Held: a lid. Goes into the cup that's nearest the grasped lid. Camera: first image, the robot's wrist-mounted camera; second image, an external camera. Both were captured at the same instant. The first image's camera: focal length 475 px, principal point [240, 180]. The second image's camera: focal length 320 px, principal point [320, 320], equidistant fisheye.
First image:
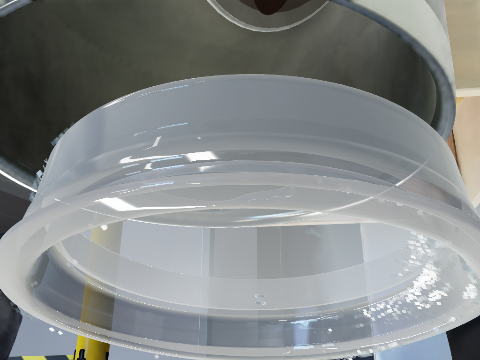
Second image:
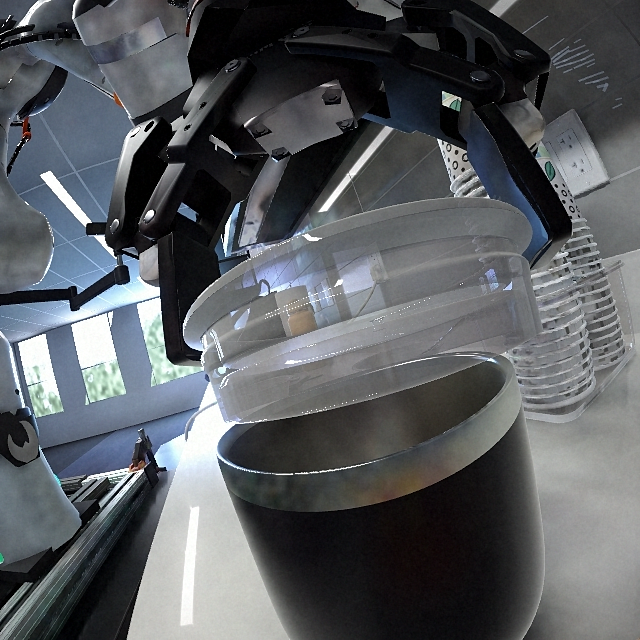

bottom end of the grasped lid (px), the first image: [247, 211]
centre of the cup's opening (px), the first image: [205, 154]
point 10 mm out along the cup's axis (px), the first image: [203, 210]
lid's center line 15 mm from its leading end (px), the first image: [247, 290]
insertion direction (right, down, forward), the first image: [0.00, -0.92, 0.40]
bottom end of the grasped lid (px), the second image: [382, 376]
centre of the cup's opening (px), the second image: [361, 398]
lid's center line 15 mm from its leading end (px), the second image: [363, 313]
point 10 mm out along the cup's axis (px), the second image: [350, 361]
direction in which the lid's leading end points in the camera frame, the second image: [0.26, 0.95, -0.16]
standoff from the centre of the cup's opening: 6.3 mm
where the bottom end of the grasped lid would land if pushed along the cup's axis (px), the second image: [389, 402]
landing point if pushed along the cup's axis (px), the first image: [247, 179]

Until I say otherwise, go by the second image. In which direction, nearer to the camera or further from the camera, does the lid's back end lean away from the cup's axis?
further

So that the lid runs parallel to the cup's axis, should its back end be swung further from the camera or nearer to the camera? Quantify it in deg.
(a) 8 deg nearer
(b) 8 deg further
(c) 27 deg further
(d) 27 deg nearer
a

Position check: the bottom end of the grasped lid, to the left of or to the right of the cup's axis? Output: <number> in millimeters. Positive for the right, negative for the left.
6.2

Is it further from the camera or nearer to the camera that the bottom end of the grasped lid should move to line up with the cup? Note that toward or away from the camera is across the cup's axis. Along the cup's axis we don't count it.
further
